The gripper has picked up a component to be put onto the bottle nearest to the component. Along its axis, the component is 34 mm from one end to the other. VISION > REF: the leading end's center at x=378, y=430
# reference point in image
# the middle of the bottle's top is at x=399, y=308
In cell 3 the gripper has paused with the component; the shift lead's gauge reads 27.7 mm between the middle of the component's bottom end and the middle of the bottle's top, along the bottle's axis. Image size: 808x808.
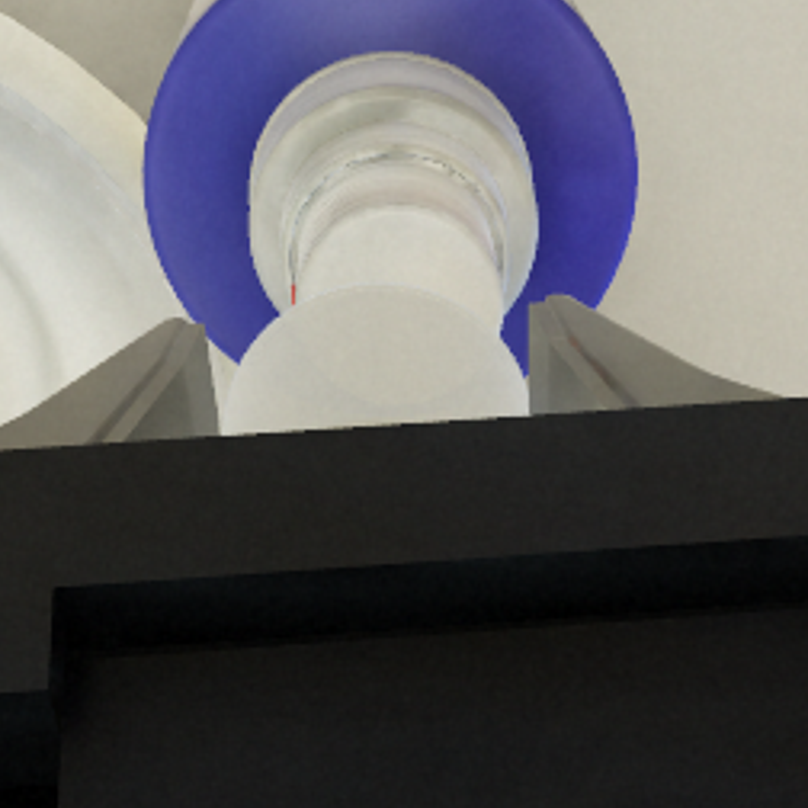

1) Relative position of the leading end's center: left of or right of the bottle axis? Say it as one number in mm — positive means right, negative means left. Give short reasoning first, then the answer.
Leading end at x=378, y=430, bottle at x=399, y=308
Gap along the axis ≈ 27.7 mm
Pushed straight on, it lands at x=373, y=330
Its miss has a component of 26.8 px left
Scale that way ≈ 12.12 px/mm
Offset = 26.8 / 12.12 = 2.2 mm
Final answer: -2.2

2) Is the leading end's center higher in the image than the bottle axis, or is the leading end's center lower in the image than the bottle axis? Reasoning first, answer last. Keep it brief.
Leading end at x=378, y=430, bottle at x=399, y=308
Gap along the axis ≈ 27.7 mm
Pushed straight on, it lands at x=373, y=330
Its miss has a component of 21.8 px down in the image
Scale that way ≈ 11.69 px/mm
Offset = 21.8 / 11.69 = 1.9 mm
Final answer: Lower

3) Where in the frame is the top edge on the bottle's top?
x=398, y=204

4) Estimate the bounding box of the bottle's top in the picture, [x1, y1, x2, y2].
[294, 205, 503, 408]

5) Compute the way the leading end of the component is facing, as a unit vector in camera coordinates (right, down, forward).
[-0.07, -0.24, 0.97]

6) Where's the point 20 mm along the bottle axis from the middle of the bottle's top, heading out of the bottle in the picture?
x=406, y=375

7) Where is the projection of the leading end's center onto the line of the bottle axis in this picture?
x=409, y=405

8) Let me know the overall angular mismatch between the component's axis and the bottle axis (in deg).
1°
